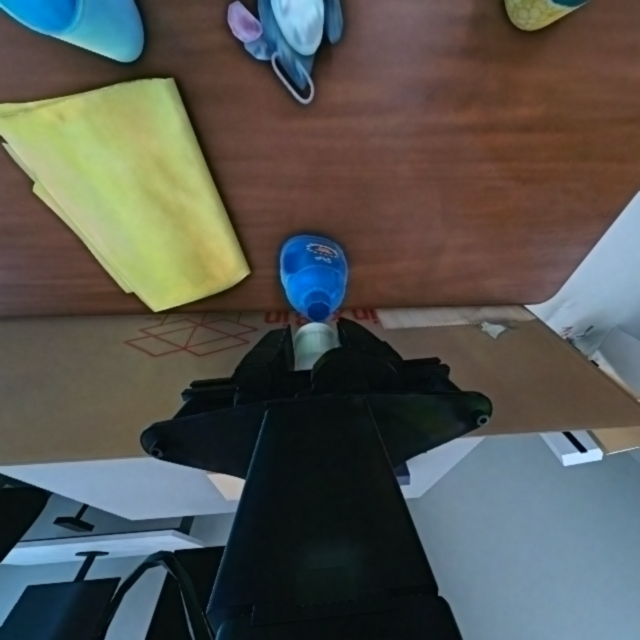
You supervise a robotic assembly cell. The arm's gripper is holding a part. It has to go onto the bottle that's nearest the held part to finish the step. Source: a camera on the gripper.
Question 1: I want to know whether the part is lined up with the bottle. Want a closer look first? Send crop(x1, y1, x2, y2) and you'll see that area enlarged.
crop(260, 270, 370, 380)
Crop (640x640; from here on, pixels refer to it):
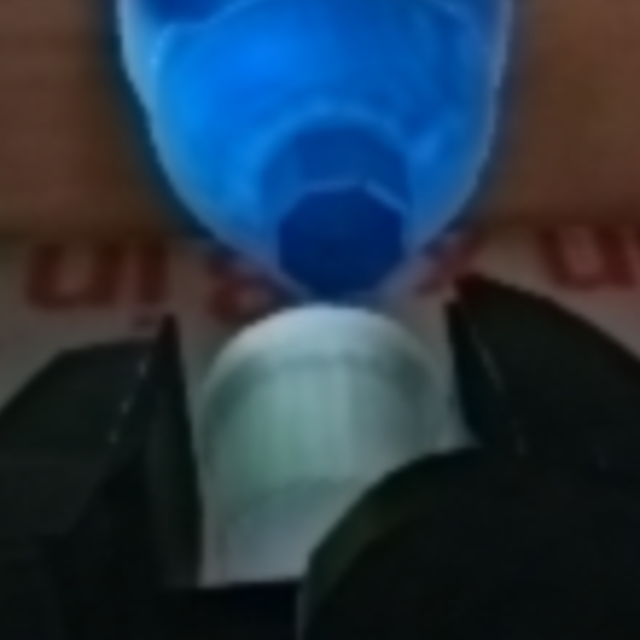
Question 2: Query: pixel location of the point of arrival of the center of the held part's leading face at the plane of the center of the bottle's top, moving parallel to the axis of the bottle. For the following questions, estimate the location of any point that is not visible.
(312, 233)
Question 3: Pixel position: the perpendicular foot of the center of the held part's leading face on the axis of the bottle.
(356, 413)
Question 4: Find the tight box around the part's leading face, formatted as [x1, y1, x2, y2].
[200, 301, 443, 495]
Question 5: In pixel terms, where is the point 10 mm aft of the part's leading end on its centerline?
(327, 464)
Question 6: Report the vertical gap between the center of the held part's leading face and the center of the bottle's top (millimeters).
31.7
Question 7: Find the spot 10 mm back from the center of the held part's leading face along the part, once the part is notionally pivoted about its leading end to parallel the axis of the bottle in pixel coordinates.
(327, 471)
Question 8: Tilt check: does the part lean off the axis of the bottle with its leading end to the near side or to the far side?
Far side
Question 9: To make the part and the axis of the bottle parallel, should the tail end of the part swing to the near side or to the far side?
Far side
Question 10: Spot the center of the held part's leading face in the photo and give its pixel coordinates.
(322, 403)
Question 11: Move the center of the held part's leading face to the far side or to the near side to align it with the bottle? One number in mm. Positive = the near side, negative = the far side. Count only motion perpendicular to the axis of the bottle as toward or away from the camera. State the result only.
-1.9
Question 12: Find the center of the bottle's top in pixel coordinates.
(340, 242)
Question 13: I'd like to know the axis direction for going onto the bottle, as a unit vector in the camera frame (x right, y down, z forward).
[-0.06, -0.61, 0.79]
